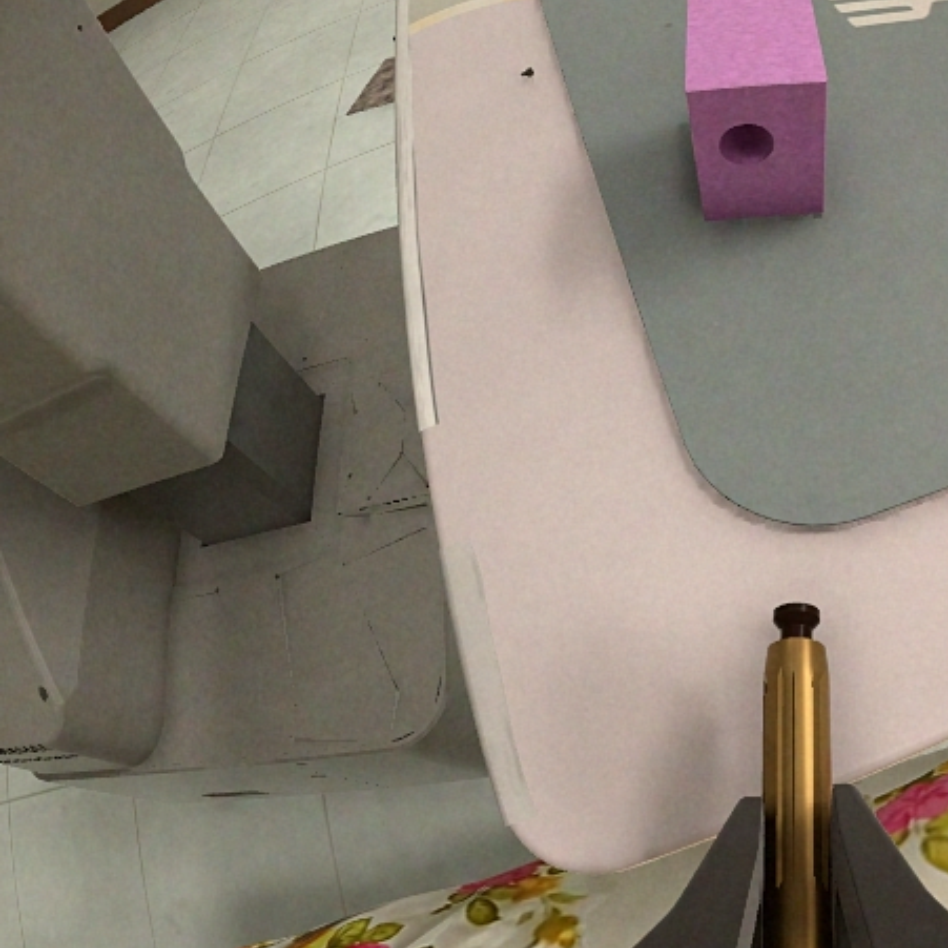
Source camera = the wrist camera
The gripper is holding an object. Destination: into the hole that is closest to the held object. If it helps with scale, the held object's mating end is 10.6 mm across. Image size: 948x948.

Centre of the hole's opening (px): [746, 144]
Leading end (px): [796, 611]
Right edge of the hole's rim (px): [774, 142]
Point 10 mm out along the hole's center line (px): [748, 171]
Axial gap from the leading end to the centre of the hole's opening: 110.3 mm
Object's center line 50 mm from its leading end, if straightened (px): [824, 916]
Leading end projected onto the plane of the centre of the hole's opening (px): [758, 161]
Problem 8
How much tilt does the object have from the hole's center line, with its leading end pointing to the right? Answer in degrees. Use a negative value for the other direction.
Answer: 5
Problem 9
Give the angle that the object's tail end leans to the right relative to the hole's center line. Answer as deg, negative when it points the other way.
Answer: -5
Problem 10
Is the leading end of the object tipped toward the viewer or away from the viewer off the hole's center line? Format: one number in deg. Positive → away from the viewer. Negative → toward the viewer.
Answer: 10
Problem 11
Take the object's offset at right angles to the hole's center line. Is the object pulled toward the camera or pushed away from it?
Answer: pushed
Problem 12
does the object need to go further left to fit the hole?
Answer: yes
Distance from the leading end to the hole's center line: 5.9 mm
